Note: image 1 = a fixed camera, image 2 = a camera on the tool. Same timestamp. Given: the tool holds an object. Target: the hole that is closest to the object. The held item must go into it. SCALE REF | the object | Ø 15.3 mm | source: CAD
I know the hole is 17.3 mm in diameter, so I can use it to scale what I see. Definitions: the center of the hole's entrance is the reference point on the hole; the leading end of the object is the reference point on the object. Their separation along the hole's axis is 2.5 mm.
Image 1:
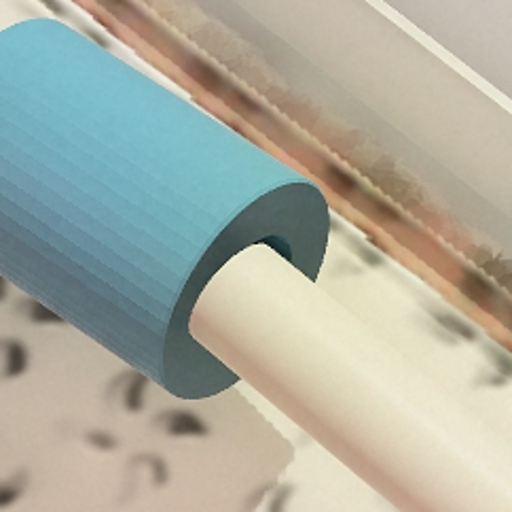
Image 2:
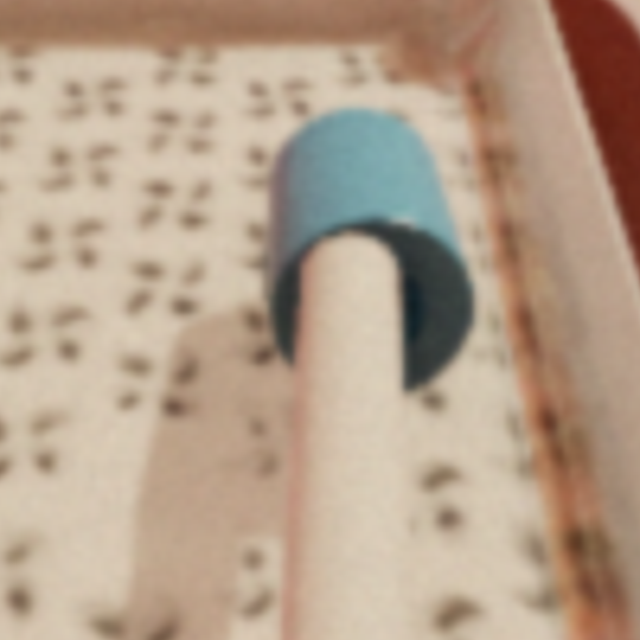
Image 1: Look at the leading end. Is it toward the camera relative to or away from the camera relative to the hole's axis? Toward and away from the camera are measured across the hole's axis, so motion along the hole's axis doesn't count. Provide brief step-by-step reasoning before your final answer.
Image 1: leading end at (231, 291), hole at (248, 291)
Image 2: leading end at (350, 275), hole at (373, 312)
Let g be the gap along the axis, d the offset away from image 1's camera, and s the offset downward in image 1
s ≈ 1.2 mm
In image 1 it looks -1.9 mm out along the axis: 0.89 g + 0.45 d = -1.9
In image 2 it looks -6.2 mm out along the axis: 0.51 g + 0.85 d + 0.15 s = -6.2
Solving: g = 2.4 mm, d = -8.9 mm
Answer: toward

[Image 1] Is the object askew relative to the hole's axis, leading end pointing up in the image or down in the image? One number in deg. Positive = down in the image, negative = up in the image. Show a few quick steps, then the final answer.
Leading end at (231, 291)
30 mm back along its center line: (398, 431)
If it were straight, that would be at (407, 409)
The difference has a component of 23.1 px down in the image
At about 7.94 px/mm, that's 23.1 / 7.94 = 2.9 mm
Its back end leans asin(2.9 / 30) = 6° that way, so its leading end points up in the image
Answer: -6

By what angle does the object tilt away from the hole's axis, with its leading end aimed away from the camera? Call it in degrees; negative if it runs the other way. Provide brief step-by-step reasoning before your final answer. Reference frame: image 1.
If it were straight, the object would be seen about 63° from end-on
It's seen about 67° from end-on
Its back end leans 67 - 63 = 4° away from the camera, so its leading end points toward the camera
Answer: -4
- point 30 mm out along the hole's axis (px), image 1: (420, 406)
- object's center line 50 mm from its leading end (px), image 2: (348, 505)
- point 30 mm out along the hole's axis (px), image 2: (390, 421)
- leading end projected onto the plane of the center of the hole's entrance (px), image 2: (349, 267)
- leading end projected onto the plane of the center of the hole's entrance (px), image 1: (216, 282)
